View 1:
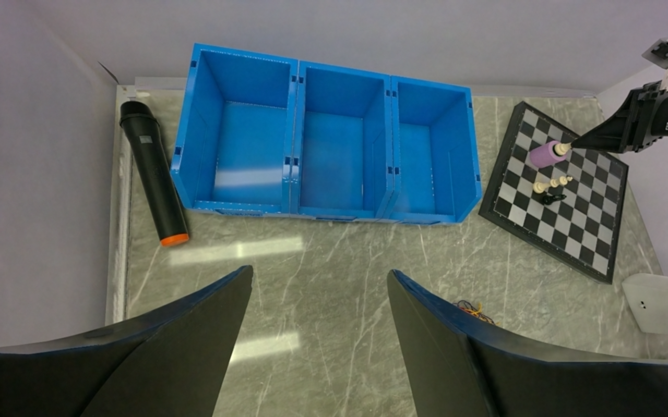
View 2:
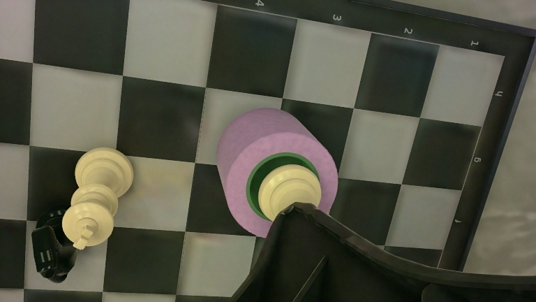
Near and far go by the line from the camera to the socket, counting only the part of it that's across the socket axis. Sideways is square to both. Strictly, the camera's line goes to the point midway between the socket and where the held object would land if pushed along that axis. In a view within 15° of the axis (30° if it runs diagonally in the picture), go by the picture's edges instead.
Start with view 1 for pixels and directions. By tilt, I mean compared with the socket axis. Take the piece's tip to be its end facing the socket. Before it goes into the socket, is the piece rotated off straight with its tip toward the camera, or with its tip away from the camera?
It's rotated with its tip toward the camera.
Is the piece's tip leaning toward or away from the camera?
It's leaning toward the camera.
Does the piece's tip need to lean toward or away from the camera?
It needs to lean away from the camera.
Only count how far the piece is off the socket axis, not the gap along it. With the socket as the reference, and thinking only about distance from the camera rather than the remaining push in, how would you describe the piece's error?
Further from the camera than the target
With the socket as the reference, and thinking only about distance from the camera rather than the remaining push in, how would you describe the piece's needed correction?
Closer to the camera
